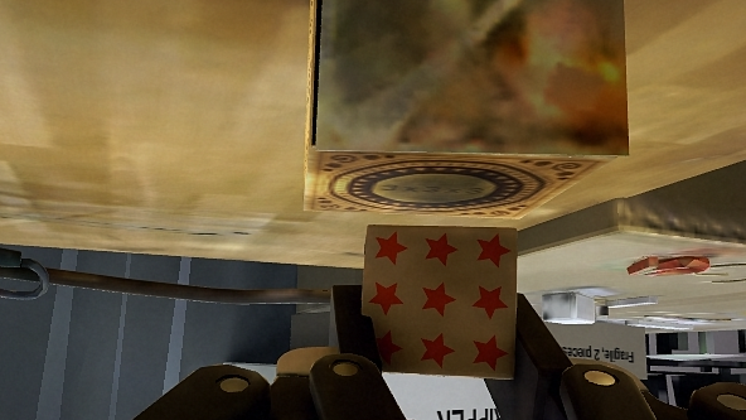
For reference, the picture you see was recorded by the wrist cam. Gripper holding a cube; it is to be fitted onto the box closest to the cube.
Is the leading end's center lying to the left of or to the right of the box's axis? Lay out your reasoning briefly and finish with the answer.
Leading end at (437, 236), box at (432, 189)
Gap along the axis ≈ 10.5 mm
Pushed straight on, it lands at (437, 189)
Its miss has a component of 4.4 px to the right
Scale that way ≈ 4.57 px/mm
Offset = 4.4 / 4.57 = 1.0 mm
Answer: right

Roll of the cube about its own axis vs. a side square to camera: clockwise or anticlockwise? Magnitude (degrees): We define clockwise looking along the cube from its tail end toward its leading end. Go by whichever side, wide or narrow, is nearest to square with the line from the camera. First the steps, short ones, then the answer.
Across its leading end, its midline runs from (368, 234) to (507, 237)
Square to the camera, that would run from (368, 234) to (508, 237)
So it's rolled about 2° clockwise
Answer: clockwise, 2°

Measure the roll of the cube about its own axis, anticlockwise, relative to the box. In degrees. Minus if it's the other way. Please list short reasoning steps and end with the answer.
Across its leading end, its midline runs from (368, 234) to (507, 237)
Matched to the box, that would run from (368, 232) to (505, 239)
So it's rolled about 9° anticlockwise
Answer: 9

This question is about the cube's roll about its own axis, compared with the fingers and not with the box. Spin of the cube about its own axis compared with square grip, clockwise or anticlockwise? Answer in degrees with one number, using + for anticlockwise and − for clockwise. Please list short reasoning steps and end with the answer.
Across its leading end, its midline runs from (368, 234) to (507, 237)
Square in the fingers, that would run from (368, 233) to (505, 239)
So it's rolled about 8° anticlockwise
Answer: 8

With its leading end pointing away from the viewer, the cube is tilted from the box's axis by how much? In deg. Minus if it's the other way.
-1
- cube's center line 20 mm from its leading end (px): (435, 326)
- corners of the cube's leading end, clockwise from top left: (365, 222), (518, 225), (499, 247), (371, 244)
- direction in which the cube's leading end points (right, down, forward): [0.05, -0.99, 0.16]
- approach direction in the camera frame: [0.04, -0.98, 0.18]
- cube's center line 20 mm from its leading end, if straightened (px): (436, 326)
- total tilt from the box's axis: 1°
